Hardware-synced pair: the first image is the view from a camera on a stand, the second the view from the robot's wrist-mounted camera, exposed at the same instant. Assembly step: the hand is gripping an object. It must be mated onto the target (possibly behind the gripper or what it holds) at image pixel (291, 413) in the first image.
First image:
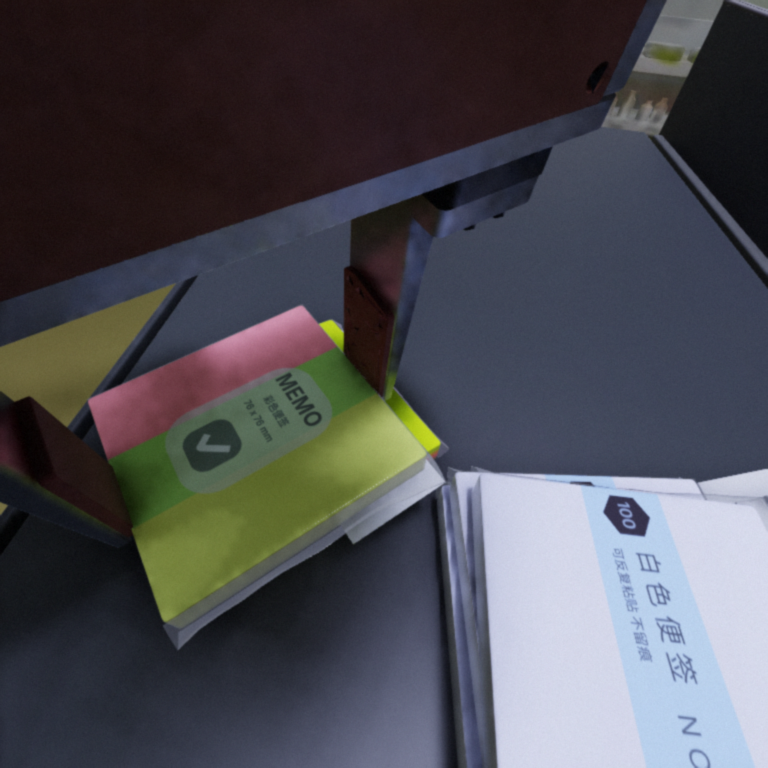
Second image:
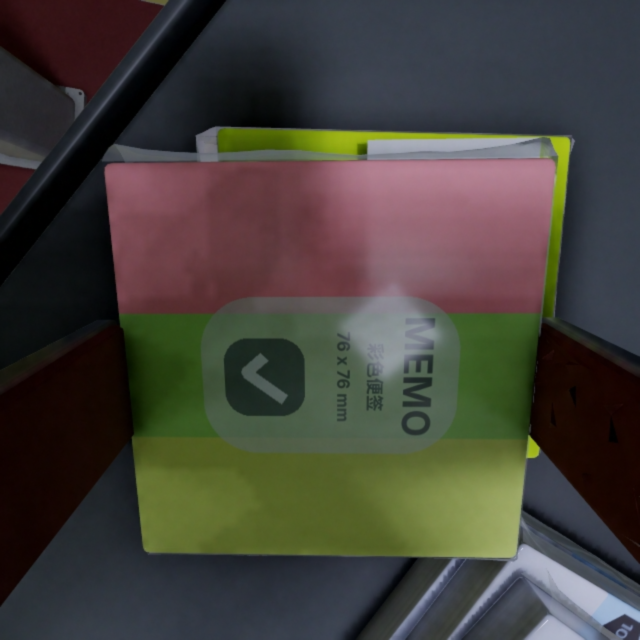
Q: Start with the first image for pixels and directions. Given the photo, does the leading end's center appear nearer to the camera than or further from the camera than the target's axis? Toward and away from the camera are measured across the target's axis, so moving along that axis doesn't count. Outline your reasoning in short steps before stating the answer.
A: The first image: leading end at [260, 442], target at [291, 413]
The second image: leading end at [330, 365], target at [396, 311]
Let g be the gap along the axis, d the offset away from the first image's camera, and s the offset to the right in the first image
s ≈ -11.9 mm
In the first image it looks -8.1 mm out along the axis: 0.62 g + 0.78 d + 0.05 s = -8.1
In the second image it looks 16.6 mm across the axis (down is positive): -0.99 d - 0.17 s = 16.6
Solving: g = 6.4 mm, d = -14.7 mm
So: Nearer
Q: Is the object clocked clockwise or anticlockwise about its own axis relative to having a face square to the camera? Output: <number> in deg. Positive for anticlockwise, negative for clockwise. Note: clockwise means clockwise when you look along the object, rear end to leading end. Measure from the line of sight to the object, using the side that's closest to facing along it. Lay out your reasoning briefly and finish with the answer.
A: Across its leading end, its midline runs from [134, 510] to [364, 386]
Square to the camera, that would run from [132, 501] to [368, 392]
So it's rolled about 5° anticlockwise
So: 5
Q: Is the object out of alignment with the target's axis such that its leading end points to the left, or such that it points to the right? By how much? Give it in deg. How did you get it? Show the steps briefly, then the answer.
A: Leading end at [260, 442]
10 mm back along its center line: [252, 425]
If it were straight, that would be at [255, 423]
The difference has a component of 3.7 px to the left
At about 3.44 px/mm, that's 3.7 / 3.44 = 1.1 mm
Its rear end leans asin(1.1 / 10) = 6° that way, so its leading end points to the right
So: Right, 6°
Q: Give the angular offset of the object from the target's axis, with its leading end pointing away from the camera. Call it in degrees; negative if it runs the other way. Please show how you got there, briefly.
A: Leading end at [260, 442]
10 mm back along its center line: [252, 425]
If it were straight, that would be at [255, 423]
The difference has a component of 1.3 px nearer to the camera
At about 2.6 px/mm, that's 1.3 / 2.6 = 0.5 mm
Its rear end leans asin(0.5 / 10) = 3° that way, so its leading end points further from the camera
So: 3
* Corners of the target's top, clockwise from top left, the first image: [144, 384], [332, 317], [445, 442], [226, 567]
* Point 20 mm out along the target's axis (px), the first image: [287, 375]
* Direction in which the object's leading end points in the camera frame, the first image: [0.01, 0.61, 0.79]
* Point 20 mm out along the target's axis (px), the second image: [428, 327]
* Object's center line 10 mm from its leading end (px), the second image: [330, 380]
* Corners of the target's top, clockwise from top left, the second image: [211, 123], [576, 133], [543, 459], [228, 476]
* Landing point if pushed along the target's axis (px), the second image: [327, 357]
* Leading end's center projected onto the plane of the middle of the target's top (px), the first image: [262, 453]
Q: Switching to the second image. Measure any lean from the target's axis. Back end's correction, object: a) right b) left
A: a
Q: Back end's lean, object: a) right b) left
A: b
